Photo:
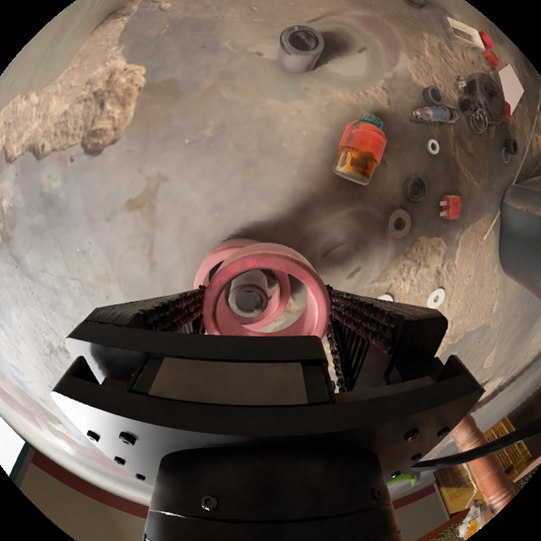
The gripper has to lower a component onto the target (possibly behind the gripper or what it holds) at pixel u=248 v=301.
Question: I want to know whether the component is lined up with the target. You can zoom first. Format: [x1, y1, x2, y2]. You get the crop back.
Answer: [200, 210, 360, 370]
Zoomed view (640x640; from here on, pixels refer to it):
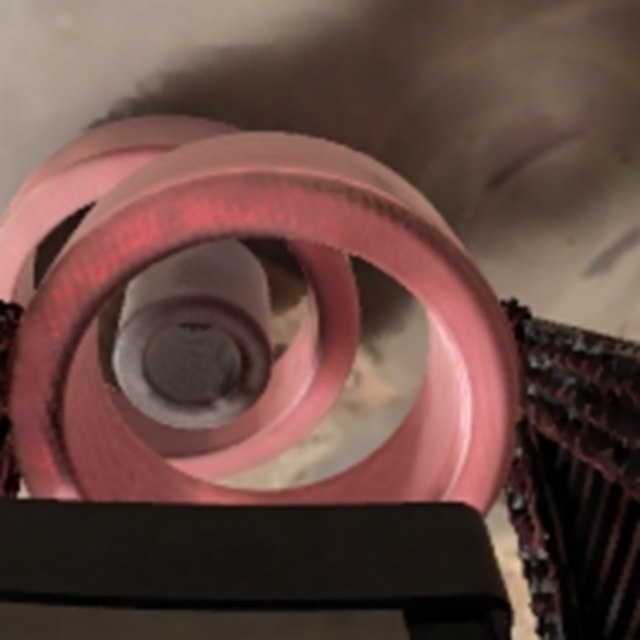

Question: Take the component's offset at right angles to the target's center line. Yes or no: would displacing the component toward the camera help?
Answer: No

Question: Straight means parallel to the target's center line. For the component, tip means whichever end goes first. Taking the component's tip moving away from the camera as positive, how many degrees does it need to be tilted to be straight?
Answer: -7.0°
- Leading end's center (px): (263, 346)
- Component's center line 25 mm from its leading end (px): (264, 418)
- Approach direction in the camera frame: [-0.05, -0.40, 0.91]
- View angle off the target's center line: 31.7 degrees
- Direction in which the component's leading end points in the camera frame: [-0.03, -0.29, 0.96]
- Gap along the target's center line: 0.97 cm
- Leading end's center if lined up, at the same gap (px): (190, 396)
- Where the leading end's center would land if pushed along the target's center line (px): (261, 317)
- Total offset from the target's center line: 1.53 cm
